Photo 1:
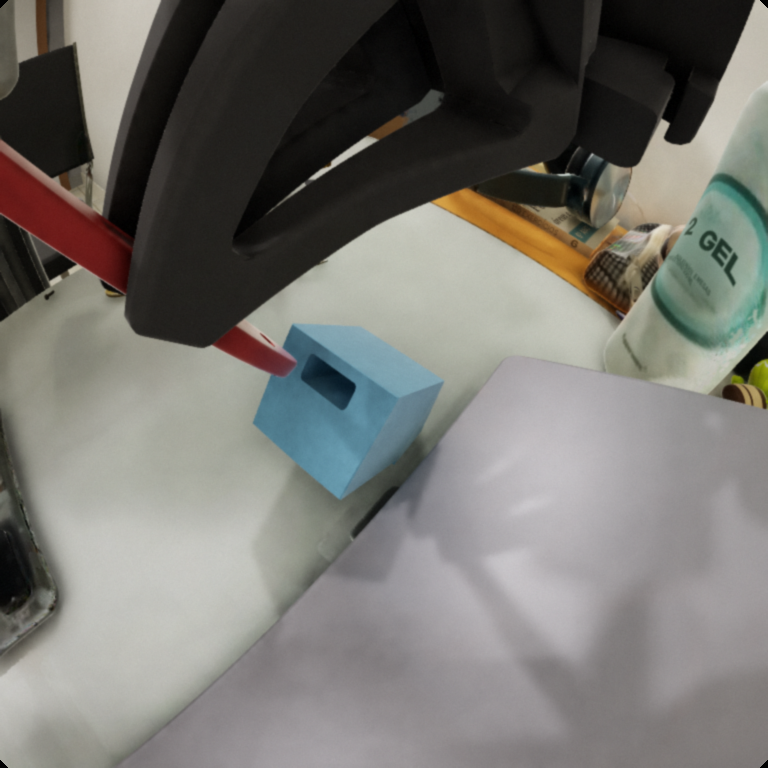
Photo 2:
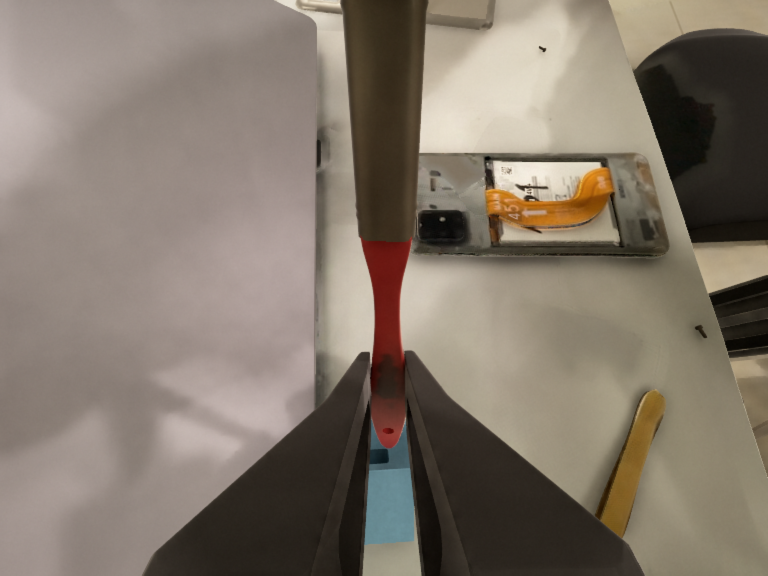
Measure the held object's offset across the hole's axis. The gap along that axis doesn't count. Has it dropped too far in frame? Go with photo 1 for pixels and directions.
No

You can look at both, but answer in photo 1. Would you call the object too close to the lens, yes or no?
No

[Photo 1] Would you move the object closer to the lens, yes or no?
Yes

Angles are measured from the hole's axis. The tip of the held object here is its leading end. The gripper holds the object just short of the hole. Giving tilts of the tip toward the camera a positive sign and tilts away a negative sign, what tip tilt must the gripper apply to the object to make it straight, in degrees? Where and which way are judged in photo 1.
+16°

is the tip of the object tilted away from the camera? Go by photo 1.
yes

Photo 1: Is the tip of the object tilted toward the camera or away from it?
away

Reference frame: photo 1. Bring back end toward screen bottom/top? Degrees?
Toward screen bottom, 18°

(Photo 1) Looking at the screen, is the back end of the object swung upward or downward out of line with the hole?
upward

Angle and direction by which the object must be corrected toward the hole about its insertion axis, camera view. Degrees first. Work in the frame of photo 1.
7° counterclockwise

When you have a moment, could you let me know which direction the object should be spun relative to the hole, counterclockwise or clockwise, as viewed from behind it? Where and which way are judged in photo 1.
Counterclockwise
